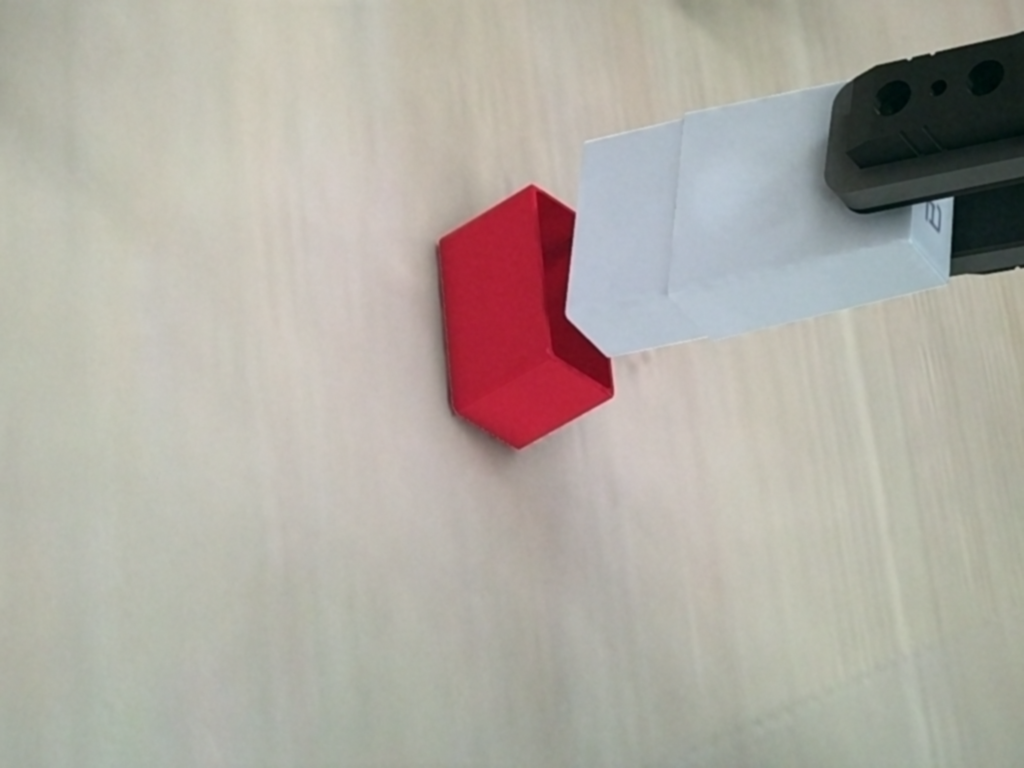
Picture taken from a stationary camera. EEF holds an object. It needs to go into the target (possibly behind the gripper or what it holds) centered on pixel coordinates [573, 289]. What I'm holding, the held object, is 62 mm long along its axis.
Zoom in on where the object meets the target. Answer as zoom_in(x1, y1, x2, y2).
zoom_in(420, 0, 970, 550)
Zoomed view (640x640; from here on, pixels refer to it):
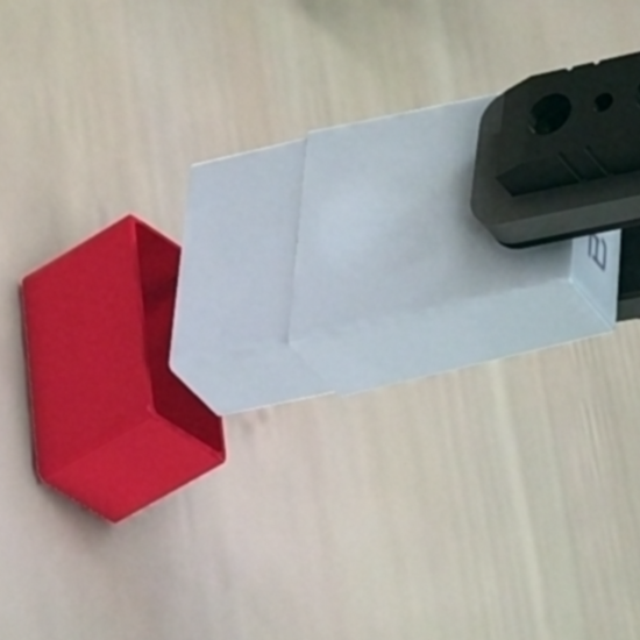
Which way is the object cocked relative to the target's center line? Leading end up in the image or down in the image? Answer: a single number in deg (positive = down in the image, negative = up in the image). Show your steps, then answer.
Leading end at [205, 289]
30 mm back along its center line: [391, 248]
If it were straight, that would be at [369, 194]
The difference has a component of 58.3 px down in the image
At about 7.14 px/mm, that's 58.3 / 7.14 = 8.2 mm
Its tail end leans asin(8.2 / 30) = 16° that way, so its leading end points up in the image
Answer: -16
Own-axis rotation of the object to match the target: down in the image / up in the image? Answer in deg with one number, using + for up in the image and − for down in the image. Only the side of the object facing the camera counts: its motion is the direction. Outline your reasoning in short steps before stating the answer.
Across its leading end, its midline runs from [194, 393] to [216, 189]
Matched to the target, that would run from [195, 394] to [215, 187]
So it's rolled about 1° up in the image
Answer: -1
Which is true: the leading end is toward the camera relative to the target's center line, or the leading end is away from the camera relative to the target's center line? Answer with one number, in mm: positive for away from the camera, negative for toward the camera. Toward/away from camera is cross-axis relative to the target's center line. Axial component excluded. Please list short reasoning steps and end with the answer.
Leading end at [205, 289], target at [178, 336]
Gap along the axis ≈ 9.6 mm
Pushed straight in, it lands at [154, 319]
Its miss has a component of 11.8 px toward the camera
Scale that way ≈ 3.3 px/mm
Offset = 11.8 / 3.3 = 3.6 mm
Answer: -3.6
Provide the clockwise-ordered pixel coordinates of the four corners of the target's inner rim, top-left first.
[133, 218], [201, 263], [223, 456], [153, 412]
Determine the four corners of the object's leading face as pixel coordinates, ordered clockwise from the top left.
[190, 162], [241, 215], [220, 418], [168, 367]
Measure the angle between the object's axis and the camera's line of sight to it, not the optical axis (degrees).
63°
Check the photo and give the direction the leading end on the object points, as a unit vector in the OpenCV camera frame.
[-0.86, 0.17, 0.48]
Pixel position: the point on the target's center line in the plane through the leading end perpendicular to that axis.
[228, 307]
